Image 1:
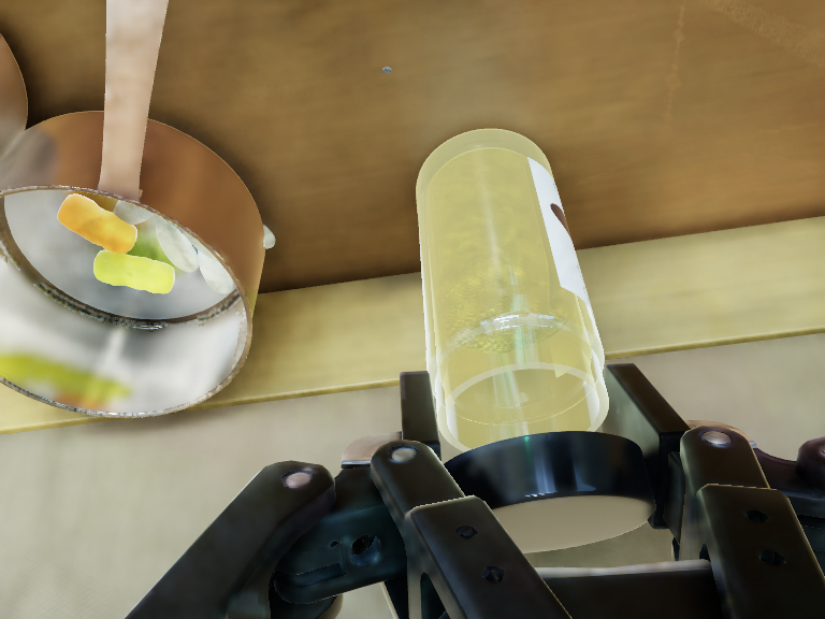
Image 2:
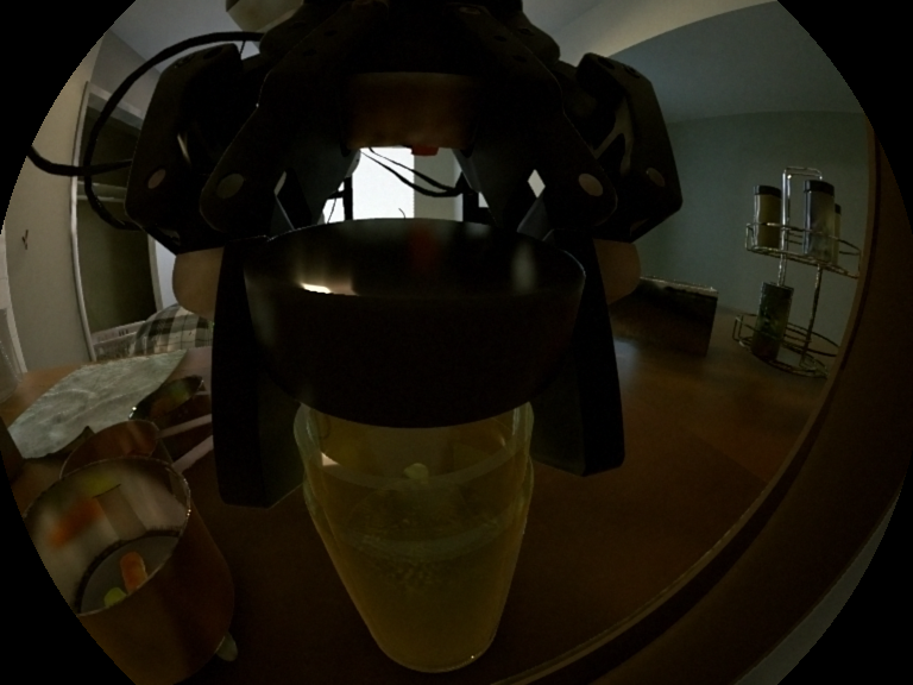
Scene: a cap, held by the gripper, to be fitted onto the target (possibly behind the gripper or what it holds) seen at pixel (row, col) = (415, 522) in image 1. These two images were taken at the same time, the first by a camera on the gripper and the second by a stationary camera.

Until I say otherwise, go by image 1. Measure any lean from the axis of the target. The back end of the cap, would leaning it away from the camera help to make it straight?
No

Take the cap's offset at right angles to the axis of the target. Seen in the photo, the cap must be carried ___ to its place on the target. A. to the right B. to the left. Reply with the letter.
B
